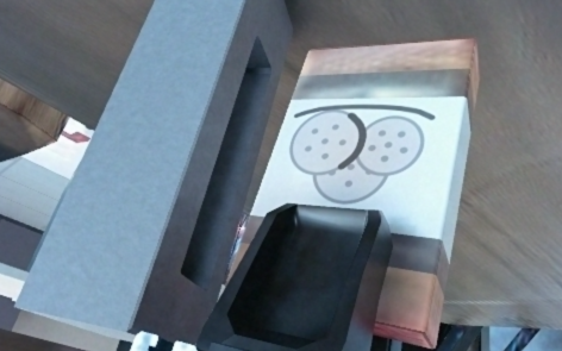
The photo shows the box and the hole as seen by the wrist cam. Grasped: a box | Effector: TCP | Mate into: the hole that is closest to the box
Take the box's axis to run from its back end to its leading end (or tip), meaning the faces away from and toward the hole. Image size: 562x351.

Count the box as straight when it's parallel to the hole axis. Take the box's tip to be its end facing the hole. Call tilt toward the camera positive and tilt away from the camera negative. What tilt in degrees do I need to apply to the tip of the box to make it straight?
+9.4°

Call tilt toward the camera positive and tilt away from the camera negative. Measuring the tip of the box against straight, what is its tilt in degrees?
-9.4°

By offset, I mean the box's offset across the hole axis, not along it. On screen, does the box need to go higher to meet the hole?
Yes

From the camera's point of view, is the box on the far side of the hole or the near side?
The far side

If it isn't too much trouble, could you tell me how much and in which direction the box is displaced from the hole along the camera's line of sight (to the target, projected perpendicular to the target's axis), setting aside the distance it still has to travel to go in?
1.6 mm away from the camera
